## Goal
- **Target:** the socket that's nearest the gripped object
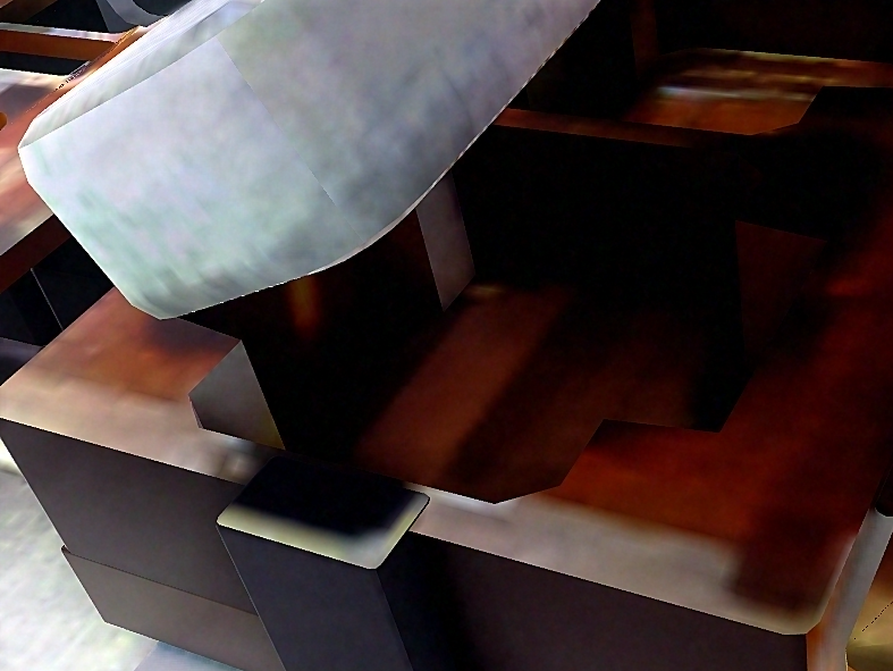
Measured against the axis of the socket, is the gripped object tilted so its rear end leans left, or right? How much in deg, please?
Left, 20°
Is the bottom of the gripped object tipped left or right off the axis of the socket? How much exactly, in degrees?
Right, 20°
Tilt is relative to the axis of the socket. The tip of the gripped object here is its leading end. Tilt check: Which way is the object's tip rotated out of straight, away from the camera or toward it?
The tip is rotated 15° toward the camera.
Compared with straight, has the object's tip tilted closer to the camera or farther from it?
Closer to the camera.
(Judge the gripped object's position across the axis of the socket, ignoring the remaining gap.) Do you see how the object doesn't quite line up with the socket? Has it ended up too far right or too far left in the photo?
It's ended up too far left.
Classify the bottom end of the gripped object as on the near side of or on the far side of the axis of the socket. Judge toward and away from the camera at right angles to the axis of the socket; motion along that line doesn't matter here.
Far side
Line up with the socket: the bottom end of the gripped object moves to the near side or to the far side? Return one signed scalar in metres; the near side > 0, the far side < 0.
+0.006
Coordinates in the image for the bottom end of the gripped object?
[396, 149]
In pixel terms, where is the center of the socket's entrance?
[491, 277]
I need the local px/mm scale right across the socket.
6.5
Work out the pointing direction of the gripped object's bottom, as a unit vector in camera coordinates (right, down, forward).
[0.50, 0.74, 0.45]
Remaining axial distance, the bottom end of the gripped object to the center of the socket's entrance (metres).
0.021 m
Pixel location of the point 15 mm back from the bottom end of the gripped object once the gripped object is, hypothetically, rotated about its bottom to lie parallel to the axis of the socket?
[370, 53]
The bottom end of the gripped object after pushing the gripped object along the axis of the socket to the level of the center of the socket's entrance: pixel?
[428, 269]
